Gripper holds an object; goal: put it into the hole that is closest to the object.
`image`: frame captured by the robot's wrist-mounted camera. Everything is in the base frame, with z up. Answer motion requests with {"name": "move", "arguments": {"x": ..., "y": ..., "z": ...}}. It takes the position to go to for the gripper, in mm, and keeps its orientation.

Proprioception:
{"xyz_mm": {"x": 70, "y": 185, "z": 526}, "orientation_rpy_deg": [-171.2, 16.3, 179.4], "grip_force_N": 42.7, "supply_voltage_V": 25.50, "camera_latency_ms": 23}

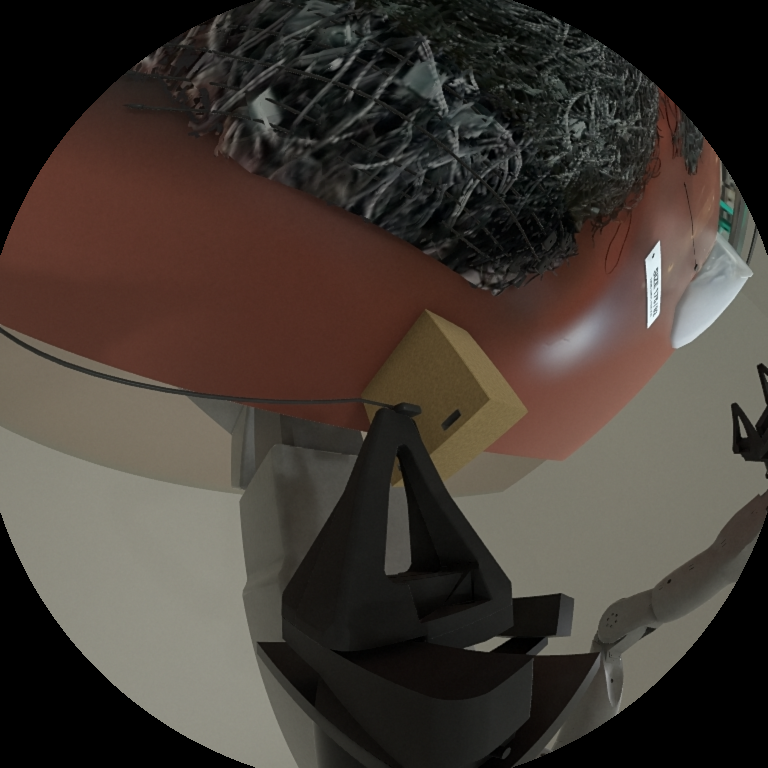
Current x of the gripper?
70
